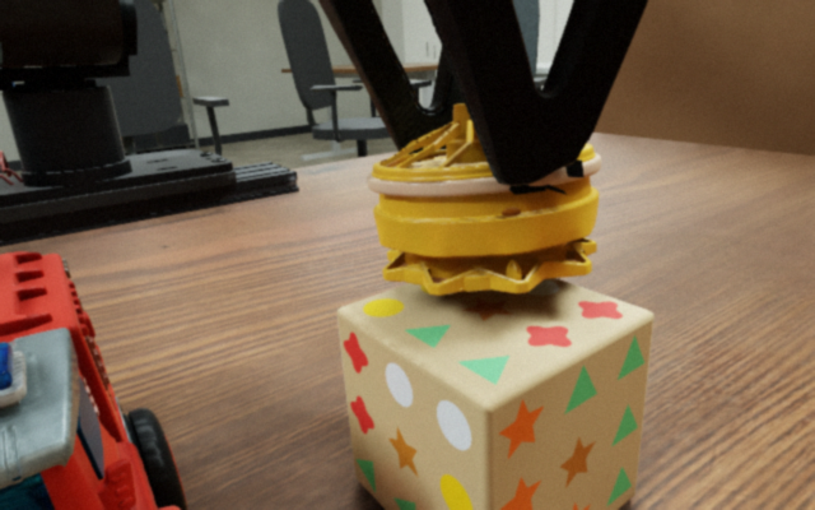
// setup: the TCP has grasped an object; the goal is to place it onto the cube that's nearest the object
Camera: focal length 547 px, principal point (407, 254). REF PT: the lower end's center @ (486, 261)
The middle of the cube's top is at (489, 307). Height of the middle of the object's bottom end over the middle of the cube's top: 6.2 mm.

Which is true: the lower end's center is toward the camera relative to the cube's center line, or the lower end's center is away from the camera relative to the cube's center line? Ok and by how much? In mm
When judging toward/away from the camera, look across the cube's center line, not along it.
Away, 12.0 mm
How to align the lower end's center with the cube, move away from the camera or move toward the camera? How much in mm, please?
Toward, 12.0 mm
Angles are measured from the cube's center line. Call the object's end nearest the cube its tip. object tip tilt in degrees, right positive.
3.5
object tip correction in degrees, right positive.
-3.5
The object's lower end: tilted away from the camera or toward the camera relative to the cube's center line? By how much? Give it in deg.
Toward, 5.3°
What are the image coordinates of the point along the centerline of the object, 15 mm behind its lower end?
(483, 198)
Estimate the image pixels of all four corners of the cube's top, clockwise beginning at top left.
(334, 305), (489, 251), (658, 310), (488, 405)
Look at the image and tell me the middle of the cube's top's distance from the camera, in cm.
12.1 cm
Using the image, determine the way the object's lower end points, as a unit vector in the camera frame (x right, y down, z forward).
[0.10, 0.96, 0.26]
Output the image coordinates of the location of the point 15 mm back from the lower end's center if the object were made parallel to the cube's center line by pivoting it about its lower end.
(487, 199)
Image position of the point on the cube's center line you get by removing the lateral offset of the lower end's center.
(489, 281)
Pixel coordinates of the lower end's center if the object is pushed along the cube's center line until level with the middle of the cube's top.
(486, 285)
